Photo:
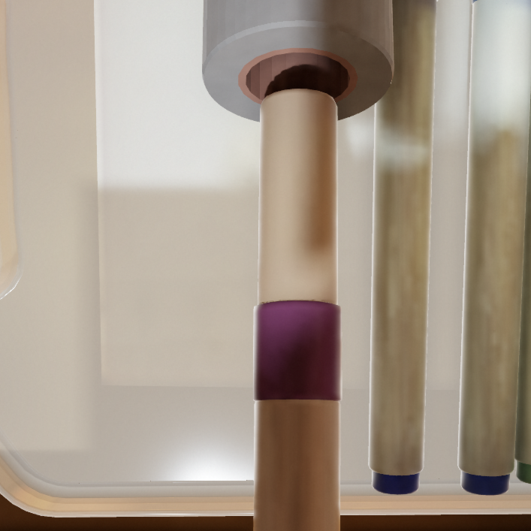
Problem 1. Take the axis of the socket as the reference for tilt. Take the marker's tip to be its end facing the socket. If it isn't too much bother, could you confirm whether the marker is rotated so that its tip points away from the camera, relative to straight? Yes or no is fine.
No
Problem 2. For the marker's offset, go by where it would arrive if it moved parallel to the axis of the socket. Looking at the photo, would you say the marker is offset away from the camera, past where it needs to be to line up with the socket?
No
